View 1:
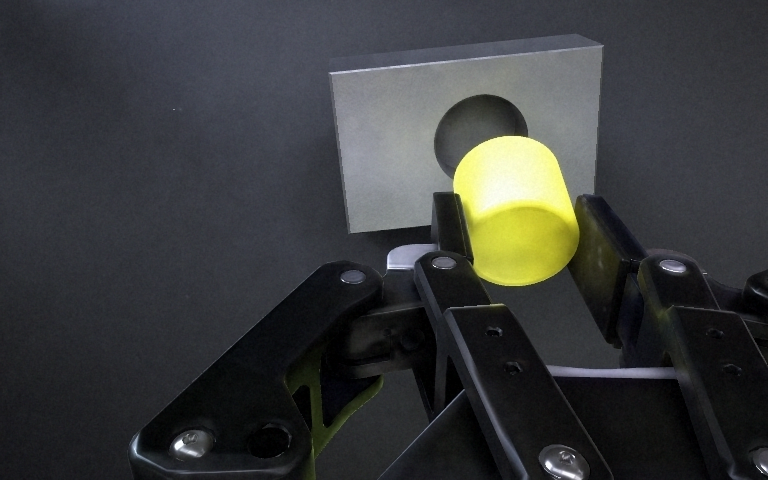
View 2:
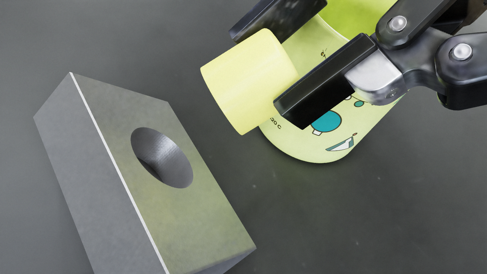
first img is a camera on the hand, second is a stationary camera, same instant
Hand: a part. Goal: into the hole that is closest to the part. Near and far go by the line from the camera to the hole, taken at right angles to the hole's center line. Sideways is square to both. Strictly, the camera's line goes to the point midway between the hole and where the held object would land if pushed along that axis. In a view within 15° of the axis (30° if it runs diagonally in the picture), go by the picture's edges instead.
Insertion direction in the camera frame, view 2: [-0.71, 0.64, 0.30]
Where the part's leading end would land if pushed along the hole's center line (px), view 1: x=482, y=146
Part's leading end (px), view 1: x=506, y=181
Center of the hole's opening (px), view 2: x=163, y=156

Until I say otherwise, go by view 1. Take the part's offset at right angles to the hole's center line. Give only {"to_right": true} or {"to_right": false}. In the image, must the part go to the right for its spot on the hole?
{"to_right": false}
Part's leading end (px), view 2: x=222, y=101
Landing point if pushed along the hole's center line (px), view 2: x=166, y=156
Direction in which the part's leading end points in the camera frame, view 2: [-0.85, 0.51, 0.11]
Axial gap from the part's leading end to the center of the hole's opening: 34.3 mm
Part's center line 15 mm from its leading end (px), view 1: x=513, y=212
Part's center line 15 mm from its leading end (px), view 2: x=254, y=81

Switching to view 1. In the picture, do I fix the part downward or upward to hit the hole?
Fix it upward in the picture.

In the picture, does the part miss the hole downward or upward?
It misses downward in the picture.

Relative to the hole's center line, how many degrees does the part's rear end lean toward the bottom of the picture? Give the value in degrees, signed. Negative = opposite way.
15
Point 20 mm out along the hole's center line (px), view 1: x=493, y=160
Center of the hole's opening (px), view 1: x=481, y=141

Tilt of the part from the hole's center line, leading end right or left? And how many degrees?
Right, 5°

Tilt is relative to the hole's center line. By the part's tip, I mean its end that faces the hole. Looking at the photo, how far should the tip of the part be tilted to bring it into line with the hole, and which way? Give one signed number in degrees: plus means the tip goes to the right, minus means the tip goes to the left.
-5°

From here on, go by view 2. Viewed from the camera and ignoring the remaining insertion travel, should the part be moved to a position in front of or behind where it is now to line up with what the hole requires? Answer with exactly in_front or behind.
in_front

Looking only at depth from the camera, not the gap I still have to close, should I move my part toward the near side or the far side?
Toward the near side.
